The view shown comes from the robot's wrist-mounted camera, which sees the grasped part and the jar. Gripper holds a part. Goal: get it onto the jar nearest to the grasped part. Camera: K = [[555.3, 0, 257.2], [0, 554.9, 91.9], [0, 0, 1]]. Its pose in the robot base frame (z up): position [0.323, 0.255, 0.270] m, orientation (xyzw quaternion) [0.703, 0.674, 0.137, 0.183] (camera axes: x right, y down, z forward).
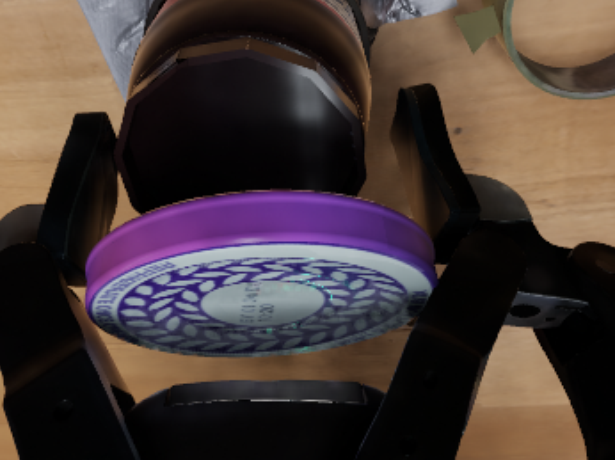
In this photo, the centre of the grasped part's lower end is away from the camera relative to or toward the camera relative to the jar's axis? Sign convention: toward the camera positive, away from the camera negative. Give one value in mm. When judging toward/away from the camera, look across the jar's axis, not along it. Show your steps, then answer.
Leading end at x=261, y=272, jar at x=239, y=166
Gap along the axis ≈ 27.5 mm
Pushed straight on, it lands at x=266, y=189
Its miss has a component of 19.6 px away from the camera
Scale that way ≈ 3.43 px/mm
Offset = 19.6 / 3.43 = 5.7 mm
Final answer: -5.7
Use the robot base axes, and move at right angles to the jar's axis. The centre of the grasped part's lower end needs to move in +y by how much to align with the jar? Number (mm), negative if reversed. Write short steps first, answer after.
Move right ≈ -7.2 mm, along [0.15, 0.99, 0.00]
Move away from the camera ≈ -5.7 mm, along [0.99, -0.15, 0.00]
y: -7.2 × 0.99 + -5.7 × -0.15 = -6.3 mm
Final answer: -6.3
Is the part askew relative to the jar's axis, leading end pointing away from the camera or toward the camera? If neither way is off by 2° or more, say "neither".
Toward
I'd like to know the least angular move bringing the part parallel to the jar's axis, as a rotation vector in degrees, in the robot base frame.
[4, -25, 0]
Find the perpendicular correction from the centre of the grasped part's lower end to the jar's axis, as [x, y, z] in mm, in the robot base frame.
[-6.7, -6.2, 0.0]
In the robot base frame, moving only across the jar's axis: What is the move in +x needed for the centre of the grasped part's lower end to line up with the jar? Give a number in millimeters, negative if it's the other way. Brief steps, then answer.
Move right ≈ -7.2 mm, along [0.15, 0.99, 0.00]
Move away from the camera ≈ -5.7 mm, along [0.99, -0.15, 0.00]
x: -7.2 × 0.15 + -5.7 × 0.99 = -6.7 mm
Final answer: -6.7
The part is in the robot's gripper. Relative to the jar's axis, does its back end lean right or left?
Right
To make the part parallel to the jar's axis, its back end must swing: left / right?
Left
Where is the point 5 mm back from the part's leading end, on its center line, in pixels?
x=262, y=297
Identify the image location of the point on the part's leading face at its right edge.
x=425, y=268
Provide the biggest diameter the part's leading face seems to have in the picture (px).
347
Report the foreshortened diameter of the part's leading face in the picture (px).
135
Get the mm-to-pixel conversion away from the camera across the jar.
3.5
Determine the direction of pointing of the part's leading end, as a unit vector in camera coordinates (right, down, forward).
[-0.05, -0.78, 0.63]
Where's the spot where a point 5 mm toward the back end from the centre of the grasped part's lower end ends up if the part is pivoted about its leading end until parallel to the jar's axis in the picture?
x=259, y=291
